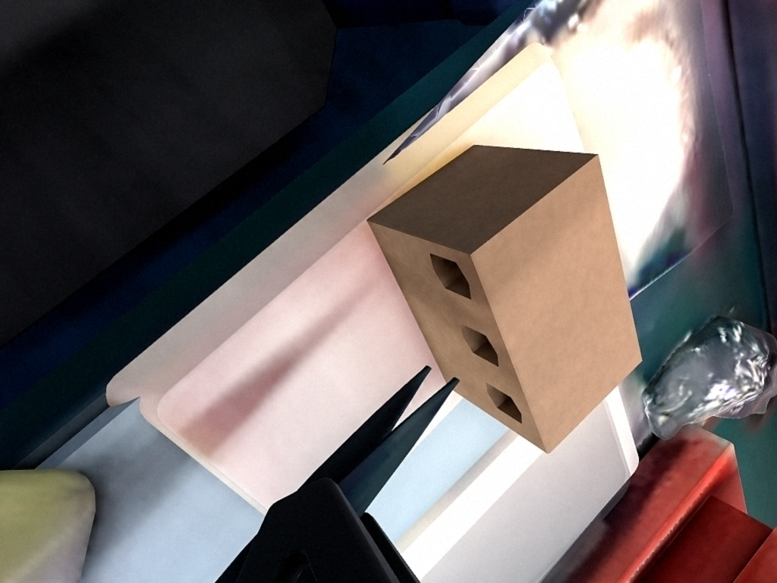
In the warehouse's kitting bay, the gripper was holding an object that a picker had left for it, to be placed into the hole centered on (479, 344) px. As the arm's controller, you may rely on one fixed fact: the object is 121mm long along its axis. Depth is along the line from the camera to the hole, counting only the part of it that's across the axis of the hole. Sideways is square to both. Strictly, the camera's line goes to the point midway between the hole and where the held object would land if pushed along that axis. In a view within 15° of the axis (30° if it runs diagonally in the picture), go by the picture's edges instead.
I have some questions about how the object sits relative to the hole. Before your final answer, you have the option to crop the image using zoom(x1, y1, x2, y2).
zoom(260, 230, 560, 530)
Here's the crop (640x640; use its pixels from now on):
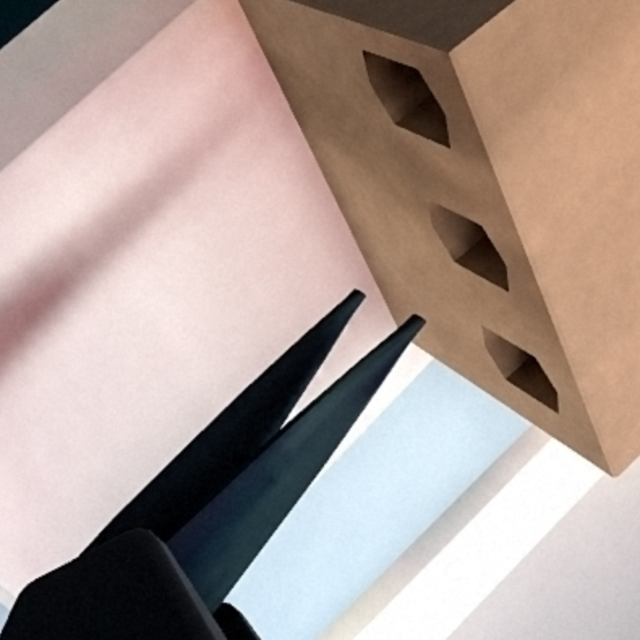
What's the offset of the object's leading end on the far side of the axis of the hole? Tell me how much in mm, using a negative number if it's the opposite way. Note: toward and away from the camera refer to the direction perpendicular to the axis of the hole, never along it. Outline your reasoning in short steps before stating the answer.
Leading end at [390, 303], hole at [467, 245]
Gap along the axis ≈ 14.8 mm
Pushed straight in, it lands at [485, 221]
Its miss has a component of 29.1 px to the near side
Scale that way ≈ 3.22 px/mm
Offset = 29.1 / 3.22 = 9.0 mm
Answer: -9.0
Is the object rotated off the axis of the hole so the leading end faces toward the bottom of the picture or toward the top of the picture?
Up
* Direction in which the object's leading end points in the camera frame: [0.66, -0.68, 0.32]
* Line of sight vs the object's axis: 74°
